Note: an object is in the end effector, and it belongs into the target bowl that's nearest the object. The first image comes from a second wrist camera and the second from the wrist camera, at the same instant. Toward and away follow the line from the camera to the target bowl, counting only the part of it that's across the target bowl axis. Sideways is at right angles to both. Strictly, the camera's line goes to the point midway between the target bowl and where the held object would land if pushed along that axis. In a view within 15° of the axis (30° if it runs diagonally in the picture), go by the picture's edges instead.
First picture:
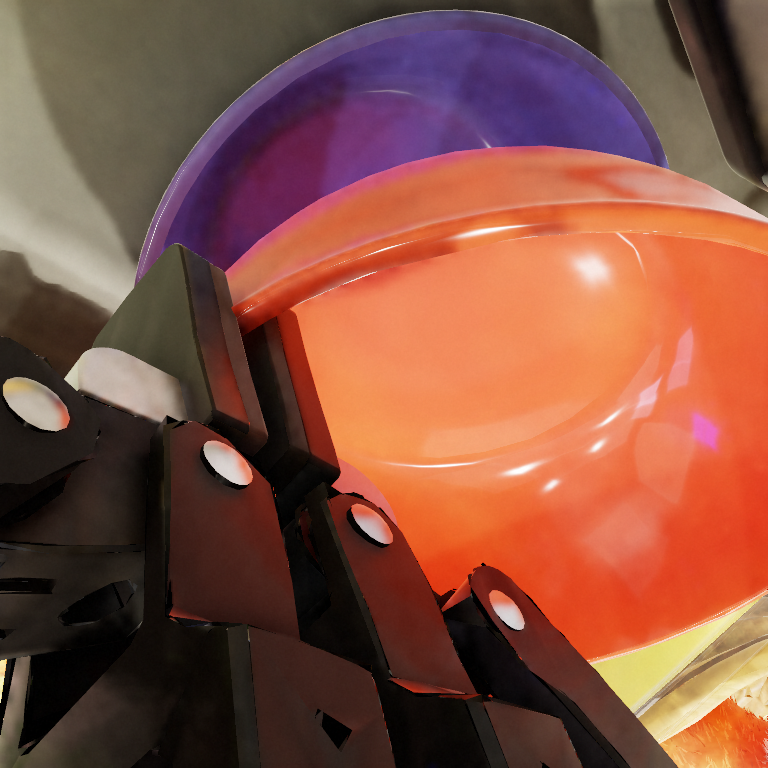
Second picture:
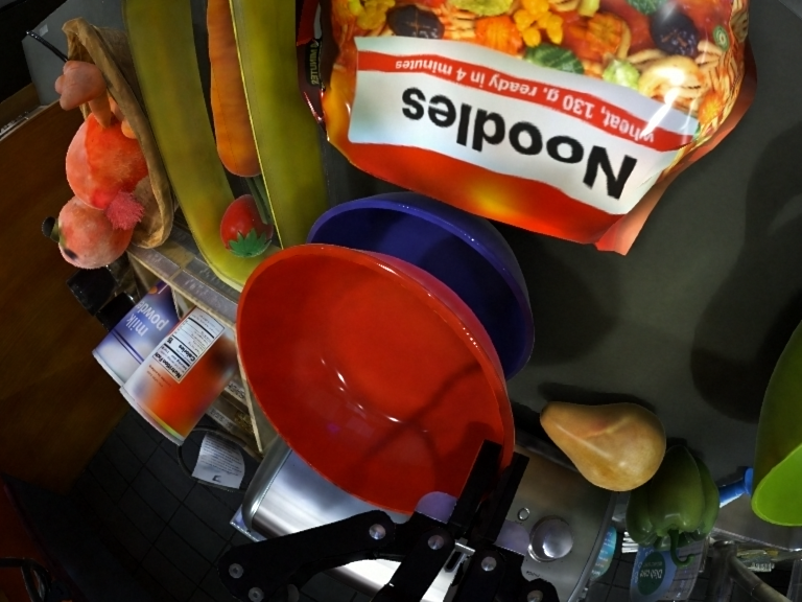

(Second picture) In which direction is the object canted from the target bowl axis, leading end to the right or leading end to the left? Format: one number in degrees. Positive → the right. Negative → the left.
8.5

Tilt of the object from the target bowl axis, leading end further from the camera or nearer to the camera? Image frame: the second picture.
Further

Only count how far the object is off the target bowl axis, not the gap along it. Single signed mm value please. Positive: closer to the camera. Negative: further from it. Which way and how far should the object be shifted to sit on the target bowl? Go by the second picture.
1.3

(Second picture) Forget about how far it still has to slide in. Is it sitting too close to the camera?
No

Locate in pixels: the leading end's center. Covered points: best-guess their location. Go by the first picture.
[463, 343]

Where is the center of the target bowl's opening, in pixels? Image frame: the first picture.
[431, 325]

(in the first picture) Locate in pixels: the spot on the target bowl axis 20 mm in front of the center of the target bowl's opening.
[465, 364]

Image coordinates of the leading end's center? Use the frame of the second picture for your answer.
[398, 355]

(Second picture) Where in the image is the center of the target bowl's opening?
[406, 314]

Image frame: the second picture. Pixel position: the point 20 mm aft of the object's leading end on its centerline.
[378, 375]

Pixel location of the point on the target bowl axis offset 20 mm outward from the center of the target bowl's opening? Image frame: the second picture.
[389, 341]

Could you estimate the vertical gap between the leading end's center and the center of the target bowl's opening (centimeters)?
2.33 cm

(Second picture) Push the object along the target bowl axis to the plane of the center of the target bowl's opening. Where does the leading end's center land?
[418, 323]

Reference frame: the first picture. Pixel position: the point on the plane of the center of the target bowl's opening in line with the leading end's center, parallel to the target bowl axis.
[423, 298]

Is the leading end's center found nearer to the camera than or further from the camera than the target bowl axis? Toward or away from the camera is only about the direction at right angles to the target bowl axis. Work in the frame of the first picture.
Nearer
